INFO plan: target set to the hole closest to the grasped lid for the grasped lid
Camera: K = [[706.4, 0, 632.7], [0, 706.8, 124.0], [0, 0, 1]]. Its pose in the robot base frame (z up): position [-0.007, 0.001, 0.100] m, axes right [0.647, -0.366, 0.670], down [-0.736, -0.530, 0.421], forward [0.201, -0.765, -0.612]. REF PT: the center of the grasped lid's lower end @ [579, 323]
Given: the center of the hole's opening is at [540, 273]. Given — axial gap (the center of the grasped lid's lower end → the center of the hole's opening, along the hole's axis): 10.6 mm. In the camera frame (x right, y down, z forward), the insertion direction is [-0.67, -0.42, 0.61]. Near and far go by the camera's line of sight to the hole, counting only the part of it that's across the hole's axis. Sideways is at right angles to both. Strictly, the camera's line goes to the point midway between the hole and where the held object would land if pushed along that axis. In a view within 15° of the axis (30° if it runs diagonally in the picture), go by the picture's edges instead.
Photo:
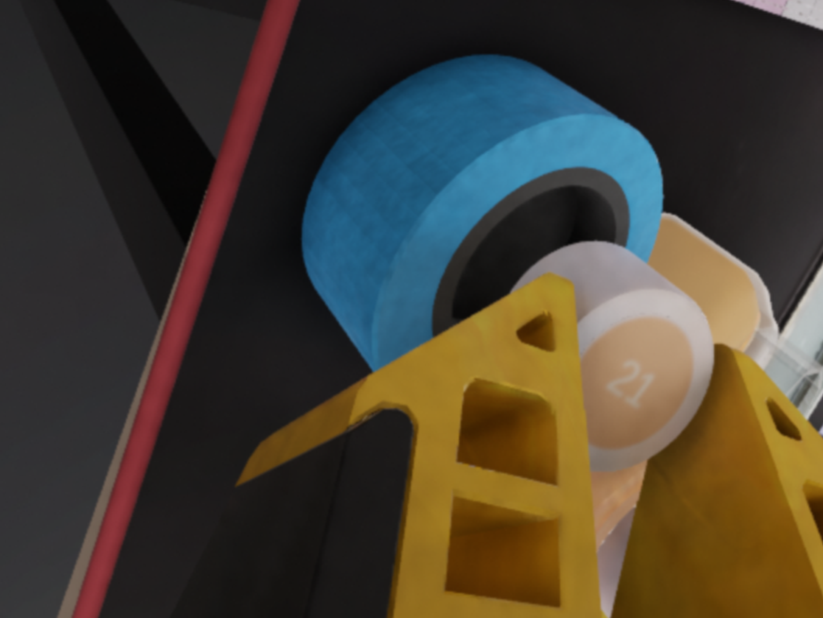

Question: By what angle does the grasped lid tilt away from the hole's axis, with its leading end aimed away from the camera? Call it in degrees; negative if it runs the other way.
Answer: 22.2
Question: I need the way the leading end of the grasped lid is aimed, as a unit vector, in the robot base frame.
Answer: [0.02, -0.38, -0.93]
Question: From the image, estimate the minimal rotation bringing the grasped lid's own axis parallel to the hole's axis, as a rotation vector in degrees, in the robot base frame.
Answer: [22, 1, 0]
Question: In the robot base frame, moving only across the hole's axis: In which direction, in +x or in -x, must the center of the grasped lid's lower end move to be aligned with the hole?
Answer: +x
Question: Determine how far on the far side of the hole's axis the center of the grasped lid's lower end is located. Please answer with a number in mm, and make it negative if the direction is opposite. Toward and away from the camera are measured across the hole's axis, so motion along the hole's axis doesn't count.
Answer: 2.6
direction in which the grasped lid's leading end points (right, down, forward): [-0.47, -0.20, 0.86]
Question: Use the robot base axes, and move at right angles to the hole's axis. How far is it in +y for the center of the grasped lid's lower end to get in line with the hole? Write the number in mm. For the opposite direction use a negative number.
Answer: 2.5
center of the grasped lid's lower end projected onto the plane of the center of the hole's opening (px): [540, 286]
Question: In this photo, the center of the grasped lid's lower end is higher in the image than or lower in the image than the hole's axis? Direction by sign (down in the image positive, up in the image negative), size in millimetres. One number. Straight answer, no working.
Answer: 1.6
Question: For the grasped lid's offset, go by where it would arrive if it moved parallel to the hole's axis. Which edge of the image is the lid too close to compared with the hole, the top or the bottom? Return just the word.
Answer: bottom
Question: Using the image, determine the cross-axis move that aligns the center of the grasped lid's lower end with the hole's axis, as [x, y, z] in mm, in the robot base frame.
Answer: [1.7, 2.5, 0.0]
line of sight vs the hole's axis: 53.6 degrees
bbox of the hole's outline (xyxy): [452, 185, 615, 357]
